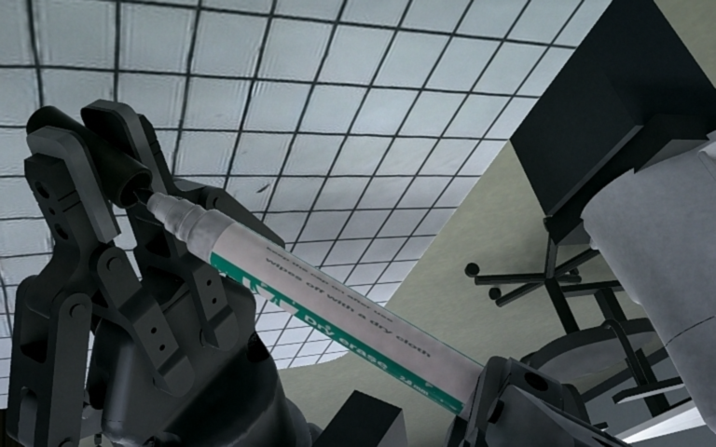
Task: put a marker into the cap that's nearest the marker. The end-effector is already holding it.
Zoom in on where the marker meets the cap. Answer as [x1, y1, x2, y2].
[70, 120, 210, 260]
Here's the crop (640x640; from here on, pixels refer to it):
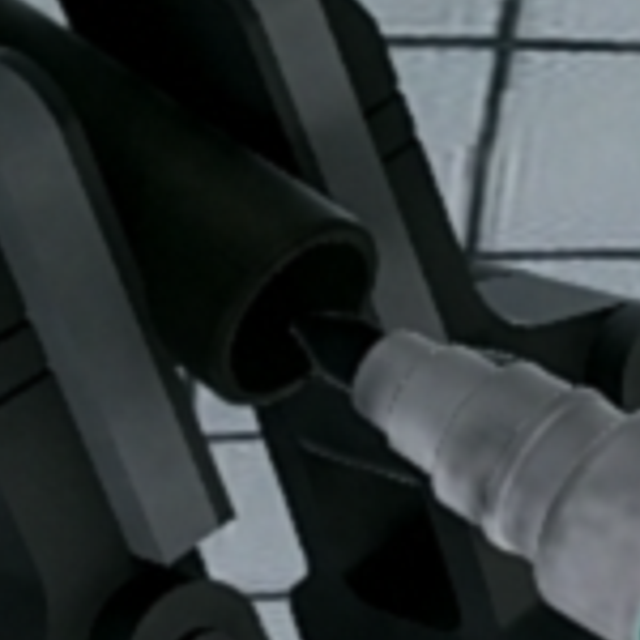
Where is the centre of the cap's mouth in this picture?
(300, 317)
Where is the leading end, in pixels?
(297, 319)
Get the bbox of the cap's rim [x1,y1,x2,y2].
[230, 241, 367, 392]
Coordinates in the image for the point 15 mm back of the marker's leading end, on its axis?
(462, 418)
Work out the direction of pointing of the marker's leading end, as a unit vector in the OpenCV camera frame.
[-0.85, -0.48, 0.22]
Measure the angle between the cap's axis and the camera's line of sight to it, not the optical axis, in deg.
61°
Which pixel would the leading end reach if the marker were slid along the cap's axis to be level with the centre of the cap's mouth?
(289, 313)
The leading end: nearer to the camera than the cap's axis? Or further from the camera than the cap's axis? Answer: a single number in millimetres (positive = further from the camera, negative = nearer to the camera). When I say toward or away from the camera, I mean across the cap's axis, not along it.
-2
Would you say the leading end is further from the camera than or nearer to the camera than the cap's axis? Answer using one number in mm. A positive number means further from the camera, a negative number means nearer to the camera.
-2
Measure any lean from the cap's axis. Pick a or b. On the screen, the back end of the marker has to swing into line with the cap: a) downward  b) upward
a
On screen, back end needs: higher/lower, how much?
Lower, 4°
